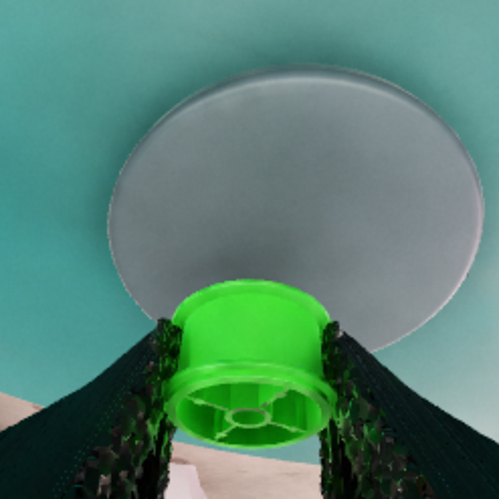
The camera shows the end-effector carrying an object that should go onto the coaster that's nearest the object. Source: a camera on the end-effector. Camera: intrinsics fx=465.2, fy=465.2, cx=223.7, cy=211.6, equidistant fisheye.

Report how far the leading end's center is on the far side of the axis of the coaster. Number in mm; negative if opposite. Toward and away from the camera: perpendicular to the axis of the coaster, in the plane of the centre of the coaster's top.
-5.0
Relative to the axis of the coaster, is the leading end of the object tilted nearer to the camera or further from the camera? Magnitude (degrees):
Nearer, 1°
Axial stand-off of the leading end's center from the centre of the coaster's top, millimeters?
24.4 mm
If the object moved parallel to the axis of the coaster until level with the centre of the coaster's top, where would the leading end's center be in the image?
x=253, y=253
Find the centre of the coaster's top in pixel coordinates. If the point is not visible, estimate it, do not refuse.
x=300, y=265
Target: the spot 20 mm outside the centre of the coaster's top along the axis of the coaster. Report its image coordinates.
x=305, y=325
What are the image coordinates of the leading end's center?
x=251, y=328
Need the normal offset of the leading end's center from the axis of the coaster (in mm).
13.0 mm
